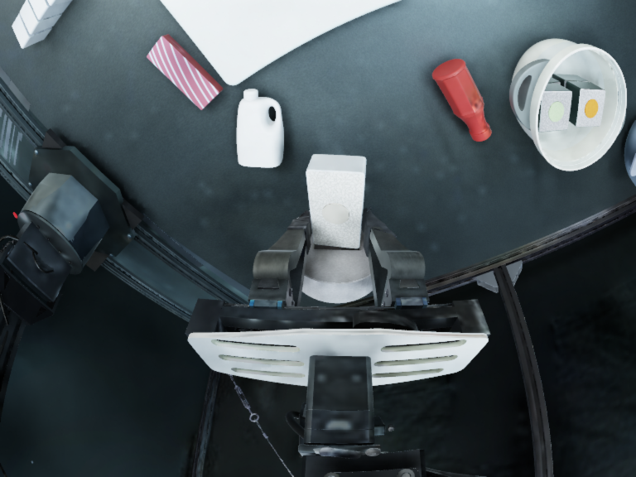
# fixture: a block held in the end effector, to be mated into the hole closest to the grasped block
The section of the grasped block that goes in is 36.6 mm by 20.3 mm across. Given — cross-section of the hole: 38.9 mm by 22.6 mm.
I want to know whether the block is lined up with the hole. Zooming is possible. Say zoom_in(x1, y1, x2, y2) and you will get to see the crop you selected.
zoom_in(270, 140, 430, 300)
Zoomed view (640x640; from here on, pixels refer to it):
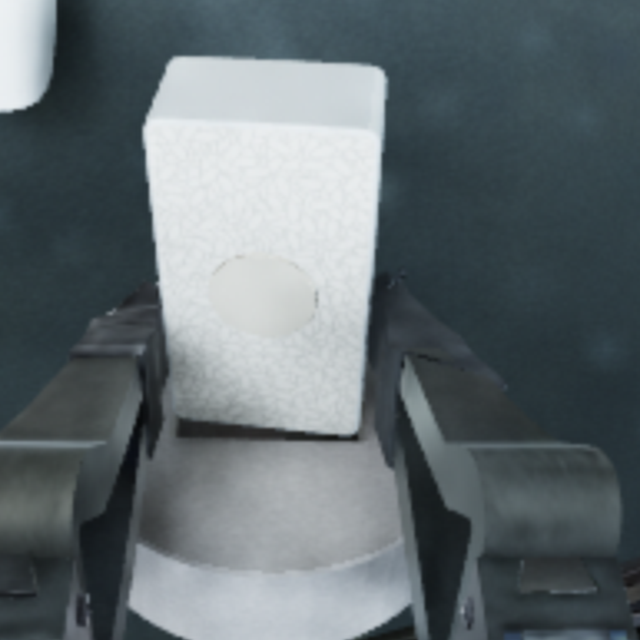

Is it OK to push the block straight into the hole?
No. Turn the block 7° counterclockwise, as seen from its rear end. Then guide it straight in.

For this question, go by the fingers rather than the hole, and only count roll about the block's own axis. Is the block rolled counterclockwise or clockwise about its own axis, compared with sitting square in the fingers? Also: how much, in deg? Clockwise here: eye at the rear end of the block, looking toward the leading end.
Clockwise, 8°

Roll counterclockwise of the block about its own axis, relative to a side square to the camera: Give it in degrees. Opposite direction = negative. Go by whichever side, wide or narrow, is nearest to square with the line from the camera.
-7

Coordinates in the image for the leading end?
(271, 391)

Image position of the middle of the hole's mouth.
(269, 397)

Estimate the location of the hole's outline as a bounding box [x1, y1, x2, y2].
[168, 354, 367, 442]

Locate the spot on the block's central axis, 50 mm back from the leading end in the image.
(271, 190)

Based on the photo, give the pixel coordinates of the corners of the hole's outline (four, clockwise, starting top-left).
(177, 354), (362, 359), (367, 442), (168, 437)

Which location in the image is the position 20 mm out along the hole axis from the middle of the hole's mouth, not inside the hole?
(270, 326)

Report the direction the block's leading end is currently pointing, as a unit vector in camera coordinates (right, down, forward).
[0.05, 0.68, 0.73]

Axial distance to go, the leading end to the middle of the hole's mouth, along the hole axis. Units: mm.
2 mm

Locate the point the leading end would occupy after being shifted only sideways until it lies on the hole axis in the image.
(269, 391)

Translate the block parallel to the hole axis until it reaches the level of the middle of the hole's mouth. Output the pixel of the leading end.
(271, 396)
